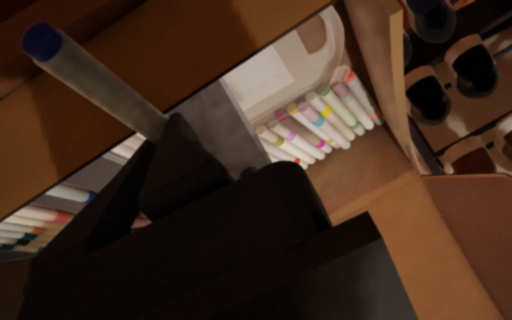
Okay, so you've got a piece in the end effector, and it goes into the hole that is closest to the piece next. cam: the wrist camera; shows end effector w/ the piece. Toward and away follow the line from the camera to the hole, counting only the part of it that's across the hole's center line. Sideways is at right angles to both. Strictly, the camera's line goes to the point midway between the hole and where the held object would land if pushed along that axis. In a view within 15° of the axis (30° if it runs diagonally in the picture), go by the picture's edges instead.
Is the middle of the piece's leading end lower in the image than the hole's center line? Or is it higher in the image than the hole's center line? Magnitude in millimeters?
5.9 mm lower
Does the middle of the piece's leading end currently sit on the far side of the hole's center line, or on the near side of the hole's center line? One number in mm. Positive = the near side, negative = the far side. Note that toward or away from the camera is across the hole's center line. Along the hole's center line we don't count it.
-4.6
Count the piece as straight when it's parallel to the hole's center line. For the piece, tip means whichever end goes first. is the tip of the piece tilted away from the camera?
yes
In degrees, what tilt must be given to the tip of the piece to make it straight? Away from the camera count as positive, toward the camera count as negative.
-1.9°
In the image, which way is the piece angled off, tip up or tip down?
Tip down
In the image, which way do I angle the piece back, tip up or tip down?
Tip up
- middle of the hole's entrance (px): (251, 180)
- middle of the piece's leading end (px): (224, 178)
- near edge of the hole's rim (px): (262, 186)
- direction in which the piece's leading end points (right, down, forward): [0.29, 0.31, 0.91]
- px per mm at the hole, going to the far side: 1.7
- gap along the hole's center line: 20.1 mm
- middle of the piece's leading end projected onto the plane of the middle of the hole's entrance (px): (239, 186)
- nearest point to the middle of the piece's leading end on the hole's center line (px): (236, 171)
